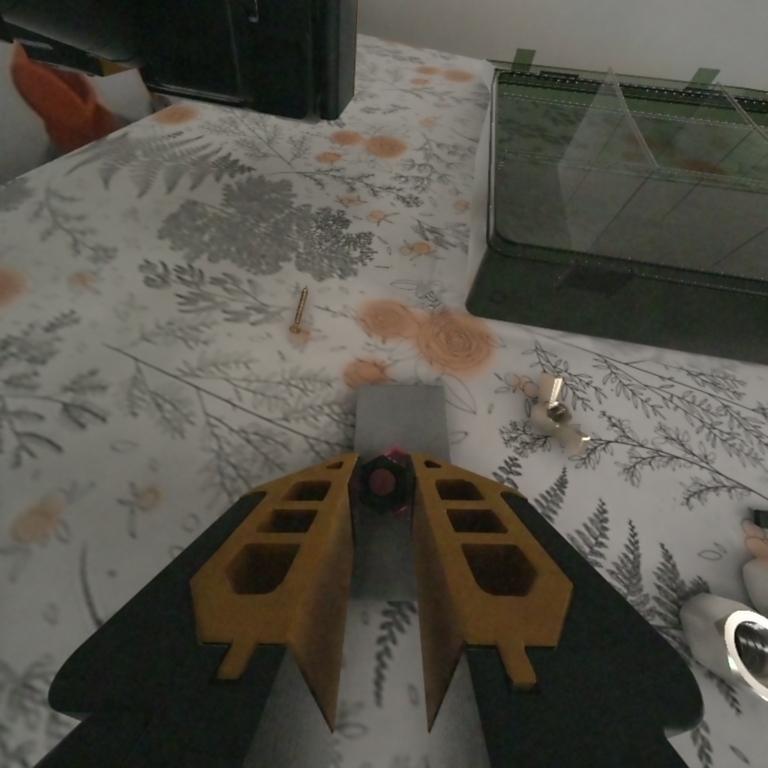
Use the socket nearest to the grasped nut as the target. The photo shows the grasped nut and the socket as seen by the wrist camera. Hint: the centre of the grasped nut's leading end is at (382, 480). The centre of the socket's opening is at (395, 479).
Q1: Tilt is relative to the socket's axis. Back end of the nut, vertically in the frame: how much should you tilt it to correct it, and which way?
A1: 10°, up

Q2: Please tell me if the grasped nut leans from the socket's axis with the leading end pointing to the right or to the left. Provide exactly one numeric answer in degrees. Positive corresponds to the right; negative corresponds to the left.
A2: 2

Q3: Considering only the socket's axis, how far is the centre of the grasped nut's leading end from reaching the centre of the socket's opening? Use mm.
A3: Unclear when looking along the axis: about 1 to 13 mm. A side view would settle it.

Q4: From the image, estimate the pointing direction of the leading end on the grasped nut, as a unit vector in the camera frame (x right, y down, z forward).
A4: [0.01, 0.26, 0.96]

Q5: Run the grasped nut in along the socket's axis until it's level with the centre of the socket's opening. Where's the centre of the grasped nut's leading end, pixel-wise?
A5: (382, 481)

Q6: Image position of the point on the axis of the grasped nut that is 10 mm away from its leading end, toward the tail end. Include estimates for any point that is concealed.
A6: (381, 483)

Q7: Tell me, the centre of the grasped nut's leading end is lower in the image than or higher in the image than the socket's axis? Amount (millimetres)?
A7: Lower, 1.0 mm
